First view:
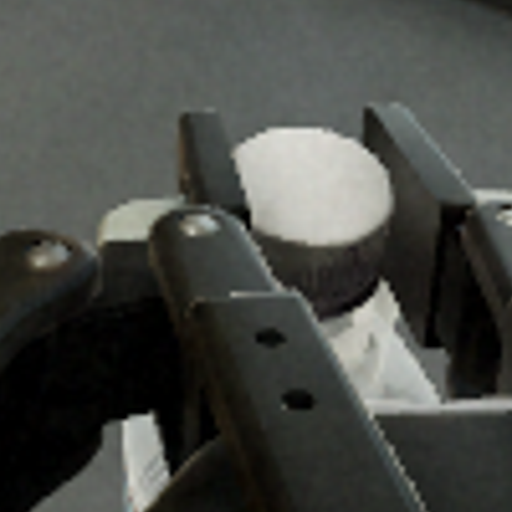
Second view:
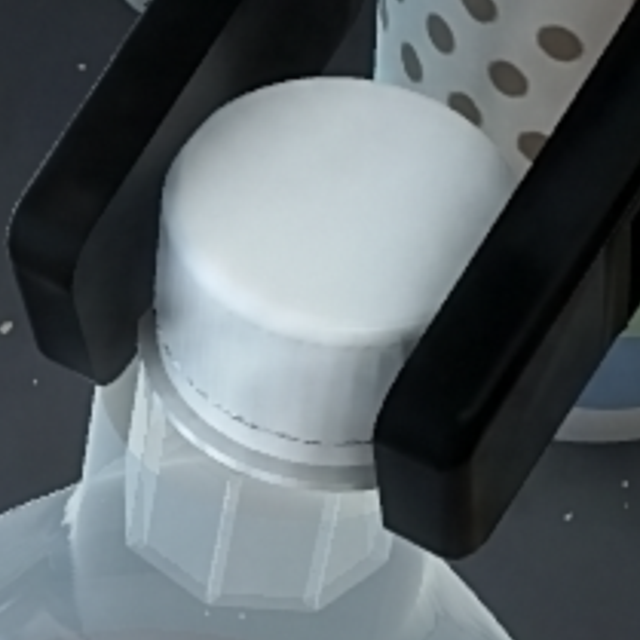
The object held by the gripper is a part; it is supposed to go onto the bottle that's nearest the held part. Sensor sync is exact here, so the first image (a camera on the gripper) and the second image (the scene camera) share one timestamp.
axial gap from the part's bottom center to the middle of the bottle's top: 7.9 mm
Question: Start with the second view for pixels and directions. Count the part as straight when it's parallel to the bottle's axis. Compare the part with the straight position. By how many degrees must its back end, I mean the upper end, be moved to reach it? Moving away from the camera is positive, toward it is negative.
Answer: +5°
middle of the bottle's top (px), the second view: (278, 394)
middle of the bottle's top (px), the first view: (312, 289)
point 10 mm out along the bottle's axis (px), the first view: (320, 253)
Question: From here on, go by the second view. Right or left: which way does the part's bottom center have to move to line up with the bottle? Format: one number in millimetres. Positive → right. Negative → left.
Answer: -2.7
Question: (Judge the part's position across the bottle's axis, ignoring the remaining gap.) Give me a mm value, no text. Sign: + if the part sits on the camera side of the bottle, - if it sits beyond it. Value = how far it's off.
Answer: 2.6
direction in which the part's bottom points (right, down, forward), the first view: [0.01, 0.77, 0.64]
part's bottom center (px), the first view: (295, 254)
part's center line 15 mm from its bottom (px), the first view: (307, 187)
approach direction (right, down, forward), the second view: [-0.03, 0.70, 0.71]
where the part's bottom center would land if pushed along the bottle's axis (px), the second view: (309, 425)
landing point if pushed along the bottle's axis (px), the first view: (290, 283)
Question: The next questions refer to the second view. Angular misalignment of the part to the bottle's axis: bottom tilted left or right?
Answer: right
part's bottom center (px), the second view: (324, 350)
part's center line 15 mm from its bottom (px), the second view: (343, 211)
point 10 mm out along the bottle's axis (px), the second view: (296, 300)
